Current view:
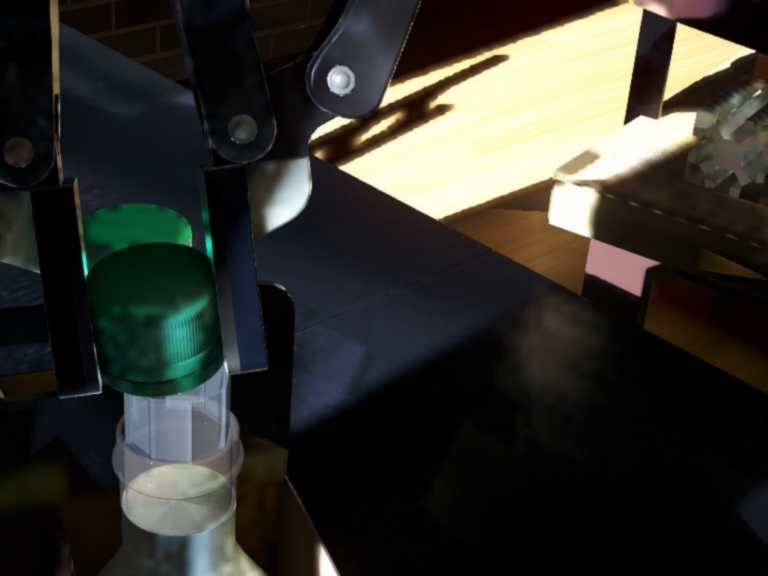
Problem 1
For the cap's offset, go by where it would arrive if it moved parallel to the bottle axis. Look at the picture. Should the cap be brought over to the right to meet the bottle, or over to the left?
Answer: right

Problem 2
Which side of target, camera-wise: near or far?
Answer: Near.

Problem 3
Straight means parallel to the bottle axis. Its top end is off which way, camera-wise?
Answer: Toward the camera.

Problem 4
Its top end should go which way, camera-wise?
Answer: Away from the camera.

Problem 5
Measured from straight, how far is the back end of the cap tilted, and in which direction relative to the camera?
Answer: 7°, toward the camera

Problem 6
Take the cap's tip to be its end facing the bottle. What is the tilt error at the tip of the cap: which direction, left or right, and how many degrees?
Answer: Right, 5°

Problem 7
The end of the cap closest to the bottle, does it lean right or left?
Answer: It leans right.

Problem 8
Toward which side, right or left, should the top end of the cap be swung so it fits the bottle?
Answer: right
